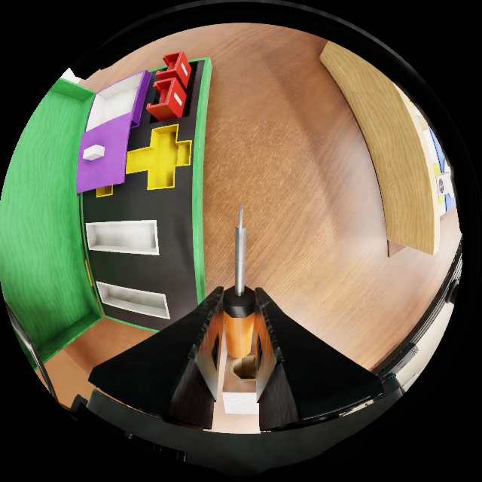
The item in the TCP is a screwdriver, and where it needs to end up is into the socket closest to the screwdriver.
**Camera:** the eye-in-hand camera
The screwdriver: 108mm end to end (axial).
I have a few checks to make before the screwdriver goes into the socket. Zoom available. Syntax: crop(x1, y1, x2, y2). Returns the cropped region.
crop(160, 250, 300, 390)
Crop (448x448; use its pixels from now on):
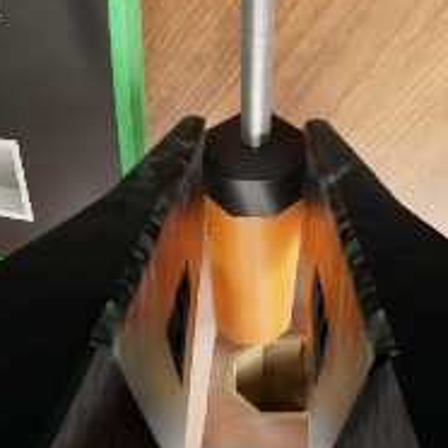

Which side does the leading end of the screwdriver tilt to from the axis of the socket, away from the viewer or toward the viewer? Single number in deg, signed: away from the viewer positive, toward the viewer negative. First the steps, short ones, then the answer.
If it were straight, the screwdriver would be seen about 41° from end-on
It's seen about 30° from end-on
Its tail end leans 41 - 30 = 11° toward the viewer, so its leading end points away from the viewer
So: 11

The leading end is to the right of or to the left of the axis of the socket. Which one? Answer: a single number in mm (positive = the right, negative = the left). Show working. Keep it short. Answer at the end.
Leading end at (252,316), socket at (282,374)
Gap along the axis ≈ 2.4 mm
Pushed straight in, it lands at (252,321)
Its miss has a component of 31.8 px to the left
Scale that way ≈ 4.23 px/mm
Offset = 31.8 / 4.23 = 7.5 mm
So: -7.5

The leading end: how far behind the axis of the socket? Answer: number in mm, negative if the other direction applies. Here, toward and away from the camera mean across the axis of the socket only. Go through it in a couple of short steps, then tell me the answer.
Leading end at (252,316), socket at (282,374)
Gap along the axis ≈ 2.4 mm
Pushed straight in, it lands at (252,321)
Its miss has a component of 51.9 px away from the viewer
Scale that way ≈ 3.09 px/mm
Offset = 51.9 / 3.09 = 16.8 mm
So: 16.8

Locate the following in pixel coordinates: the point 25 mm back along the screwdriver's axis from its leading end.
(253,259)

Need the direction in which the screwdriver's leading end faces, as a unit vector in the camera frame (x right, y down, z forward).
[-0.02, 0.92, 0.39]

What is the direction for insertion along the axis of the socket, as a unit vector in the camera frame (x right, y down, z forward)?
[-0.01, 0.98, 0.21]

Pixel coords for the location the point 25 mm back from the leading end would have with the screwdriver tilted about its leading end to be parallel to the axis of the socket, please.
(253,244)
